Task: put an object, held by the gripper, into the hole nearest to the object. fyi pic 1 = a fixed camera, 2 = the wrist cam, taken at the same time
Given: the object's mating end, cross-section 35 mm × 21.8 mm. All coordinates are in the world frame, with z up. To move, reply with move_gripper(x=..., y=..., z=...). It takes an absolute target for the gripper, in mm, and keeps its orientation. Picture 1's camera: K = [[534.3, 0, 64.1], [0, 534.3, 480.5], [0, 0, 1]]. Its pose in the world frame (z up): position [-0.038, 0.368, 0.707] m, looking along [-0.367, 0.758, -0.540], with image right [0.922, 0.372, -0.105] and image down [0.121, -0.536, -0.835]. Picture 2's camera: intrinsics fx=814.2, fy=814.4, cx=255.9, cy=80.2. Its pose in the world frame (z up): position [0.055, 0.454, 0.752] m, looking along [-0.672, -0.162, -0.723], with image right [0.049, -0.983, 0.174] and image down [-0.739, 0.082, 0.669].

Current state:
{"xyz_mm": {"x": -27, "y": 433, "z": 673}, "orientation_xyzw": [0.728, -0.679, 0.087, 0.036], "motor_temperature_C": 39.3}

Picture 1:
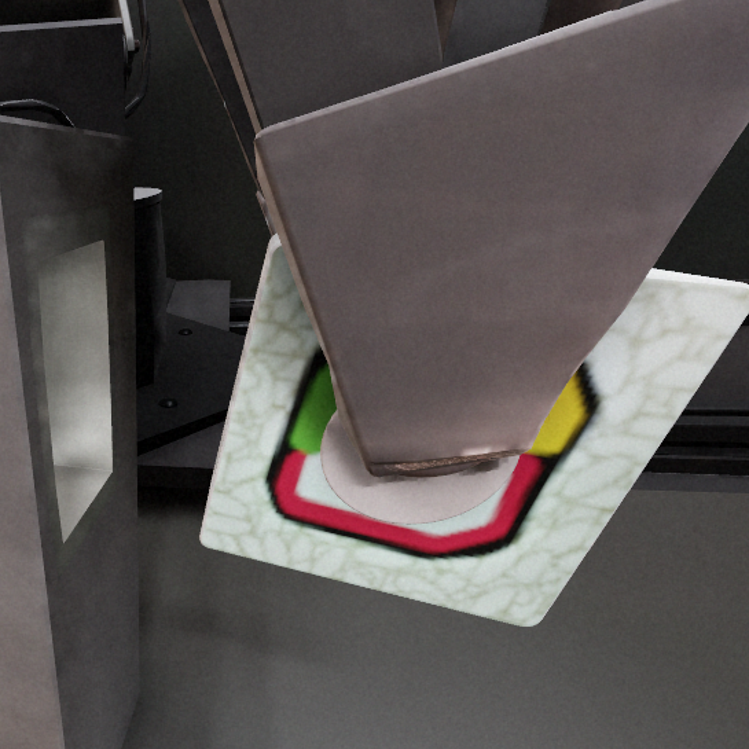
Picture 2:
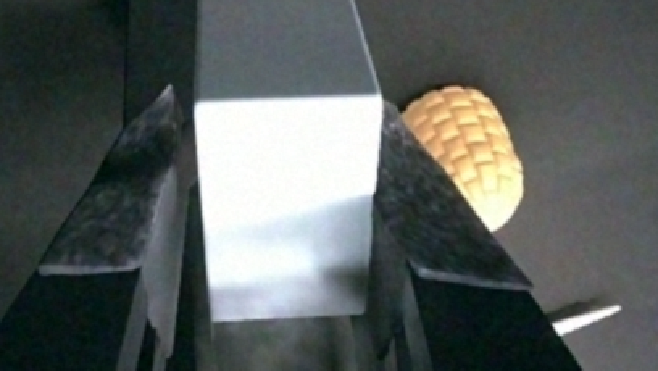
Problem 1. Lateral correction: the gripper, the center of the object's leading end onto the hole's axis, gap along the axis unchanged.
move_gripper(x=-27, y=432, z=672)
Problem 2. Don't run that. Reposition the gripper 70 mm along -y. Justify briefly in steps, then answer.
Now at {"x": -27, "y": 433, "z": 673}
Move by {"x": 0, "y": -70, "z": 0}
x: -27 + 0 = -27
y: 433 - 70 = 363
z: 673 + 0 = 673
So: move_gripper(x=-27, y=363, z=673)
